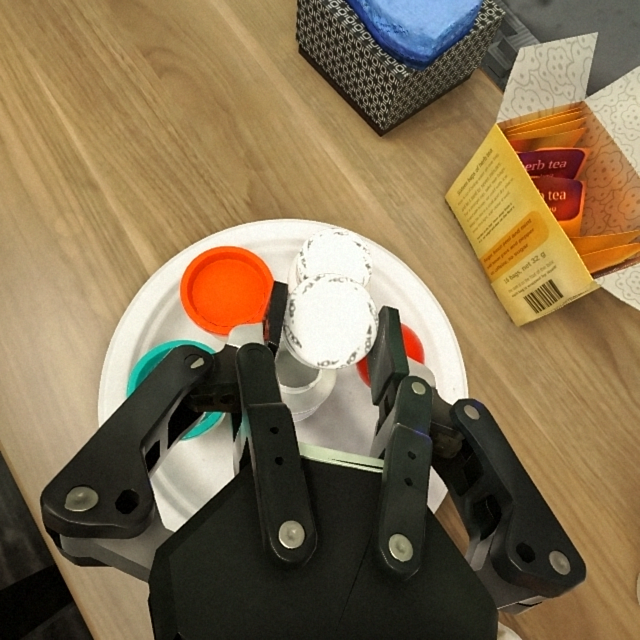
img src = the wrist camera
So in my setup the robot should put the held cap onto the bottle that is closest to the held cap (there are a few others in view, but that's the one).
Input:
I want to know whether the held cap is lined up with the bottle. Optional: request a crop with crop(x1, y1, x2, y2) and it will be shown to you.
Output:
crop(220, 250, 430, 460)
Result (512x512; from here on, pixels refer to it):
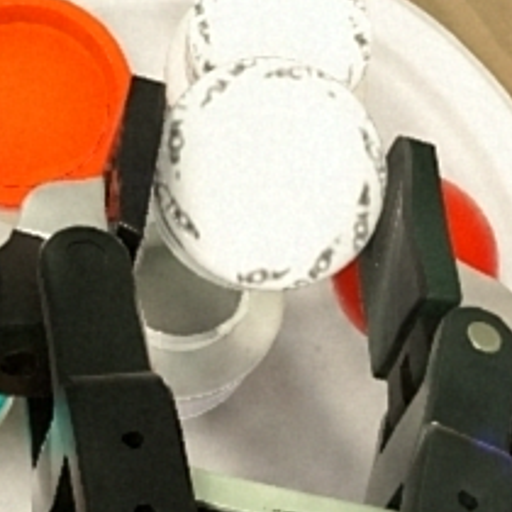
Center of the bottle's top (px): (183, 263)
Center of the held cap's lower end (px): (252, 184)
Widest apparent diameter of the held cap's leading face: 212 px
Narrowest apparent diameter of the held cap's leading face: 204 px
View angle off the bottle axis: 13°
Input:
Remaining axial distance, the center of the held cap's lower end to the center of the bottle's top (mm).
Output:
Unclear when looking along the axis: probably 9 to 31 mm. A side view would help.
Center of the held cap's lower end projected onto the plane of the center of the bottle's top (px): (240, 213)
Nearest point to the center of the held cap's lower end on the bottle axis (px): (190, 239)
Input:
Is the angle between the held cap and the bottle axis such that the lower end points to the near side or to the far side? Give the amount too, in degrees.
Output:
Far side, 8°
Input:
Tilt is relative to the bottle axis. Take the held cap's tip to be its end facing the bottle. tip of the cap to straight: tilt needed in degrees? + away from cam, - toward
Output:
-8°
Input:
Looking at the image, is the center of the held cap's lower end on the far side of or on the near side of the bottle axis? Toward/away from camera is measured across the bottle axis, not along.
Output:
Far side
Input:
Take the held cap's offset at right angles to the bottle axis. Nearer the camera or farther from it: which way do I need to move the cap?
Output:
Nearer the camera.
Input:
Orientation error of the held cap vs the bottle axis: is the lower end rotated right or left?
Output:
Left
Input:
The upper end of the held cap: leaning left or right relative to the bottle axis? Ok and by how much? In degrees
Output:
Right, 7°
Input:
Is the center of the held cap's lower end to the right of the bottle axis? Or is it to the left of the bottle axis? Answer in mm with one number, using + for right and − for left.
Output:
7.1
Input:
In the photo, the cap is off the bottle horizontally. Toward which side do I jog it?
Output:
The left side
